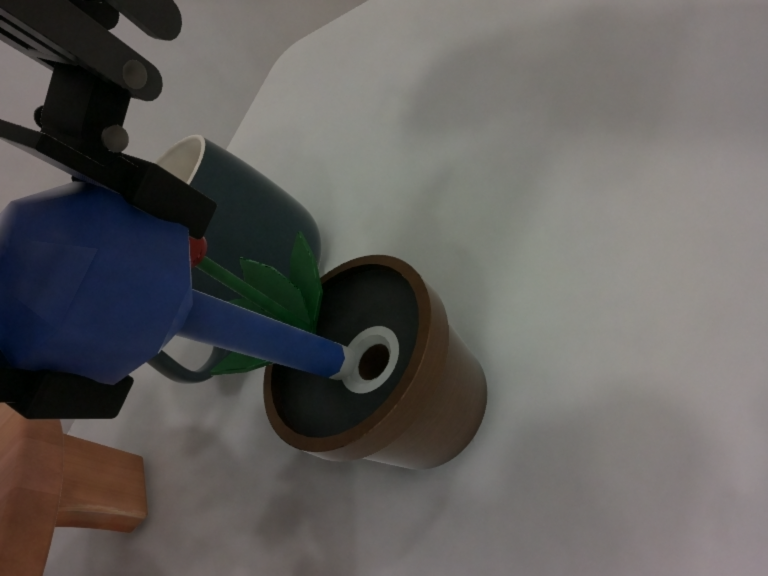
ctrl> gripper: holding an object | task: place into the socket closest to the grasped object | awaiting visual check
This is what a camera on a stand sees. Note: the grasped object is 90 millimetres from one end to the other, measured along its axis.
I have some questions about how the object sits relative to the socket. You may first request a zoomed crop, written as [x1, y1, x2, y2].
[240, 290, 400, 450]
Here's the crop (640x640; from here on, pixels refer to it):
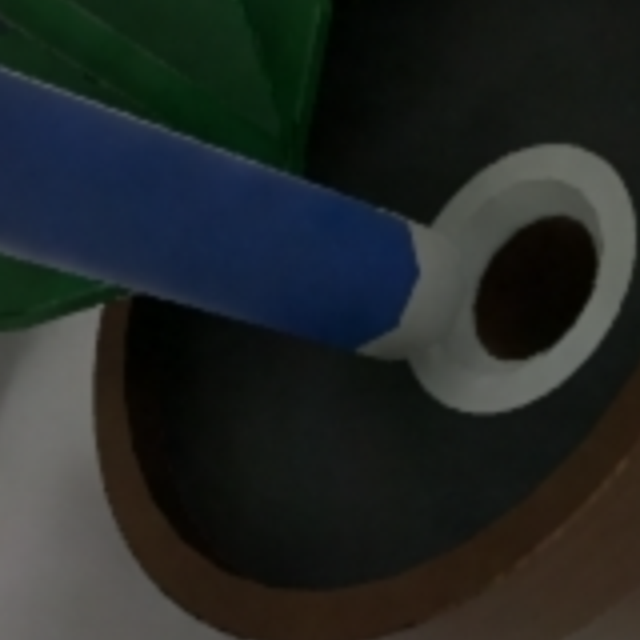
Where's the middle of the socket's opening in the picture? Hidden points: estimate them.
[515, 274]
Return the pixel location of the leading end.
[422, 296]
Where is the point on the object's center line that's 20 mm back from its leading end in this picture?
[239, 237]
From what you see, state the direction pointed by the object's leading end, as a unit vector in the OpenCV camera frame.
[0.56, 0.33, 0.76]
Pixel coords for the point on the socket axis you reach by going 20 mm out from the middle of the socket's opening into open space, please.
[344, 160]
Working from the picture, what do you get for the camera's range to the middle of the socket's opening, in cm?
14.5 cm
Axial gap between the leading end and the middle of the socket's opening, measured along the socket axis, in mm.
4 mm
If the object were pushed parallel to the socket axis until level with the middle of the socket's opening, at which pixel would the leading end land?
[451, 315]
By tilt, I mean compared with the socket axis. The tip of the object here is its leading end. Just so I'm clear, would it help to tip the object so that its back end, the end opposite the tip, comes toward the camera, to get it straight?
No
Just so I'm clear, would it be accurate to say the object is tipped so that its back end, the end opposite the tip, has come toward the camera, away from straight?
Yes
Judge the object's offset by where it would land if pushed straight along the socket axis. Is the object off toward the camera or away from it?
away
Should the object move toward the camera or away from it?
toward
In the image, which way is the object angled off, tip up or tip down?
Tip up
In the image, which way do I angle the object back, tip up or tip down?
Tip down
